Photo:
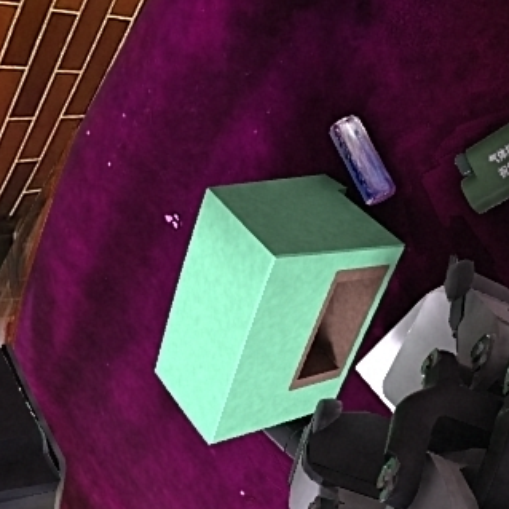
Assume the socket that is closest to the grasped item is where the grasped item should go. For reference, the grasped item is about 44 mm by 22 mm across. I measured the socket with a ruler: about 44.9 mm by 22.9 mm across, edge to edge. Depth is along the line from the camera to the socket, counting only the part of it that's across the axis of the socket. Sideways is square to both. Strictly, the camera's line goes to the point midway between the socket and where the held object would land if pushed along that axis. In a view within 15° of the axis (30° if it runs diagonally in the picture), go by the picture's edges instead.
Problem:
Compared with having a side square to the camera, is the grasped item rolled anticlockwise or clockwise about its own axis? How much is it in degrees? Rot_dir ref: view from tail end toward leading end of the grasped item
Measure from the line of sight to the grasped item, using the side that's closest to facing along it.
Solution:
29 degrees anticlockwise
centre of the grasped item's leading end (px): (422, 333)
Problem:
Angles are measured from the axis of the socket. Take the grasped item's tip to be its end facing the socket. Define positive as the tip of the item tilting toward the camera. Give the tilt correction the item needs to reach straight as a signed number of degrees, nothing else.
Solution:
-4
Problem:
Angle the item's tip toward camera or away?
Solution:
away
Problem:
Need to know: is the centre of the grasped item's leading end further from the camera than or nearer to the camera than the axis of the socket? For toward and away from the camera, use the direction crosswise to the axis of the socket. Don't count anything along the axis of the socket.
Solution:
nearer
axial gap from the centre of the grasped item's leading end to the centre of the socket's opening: 33.6 mm
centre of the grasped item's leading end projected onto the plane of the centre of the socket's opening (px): (355, 275)
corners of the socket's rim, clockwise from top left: (337, 282), (381, 276), (339, 368), (296, 380)
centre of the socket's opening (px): (338, 328)
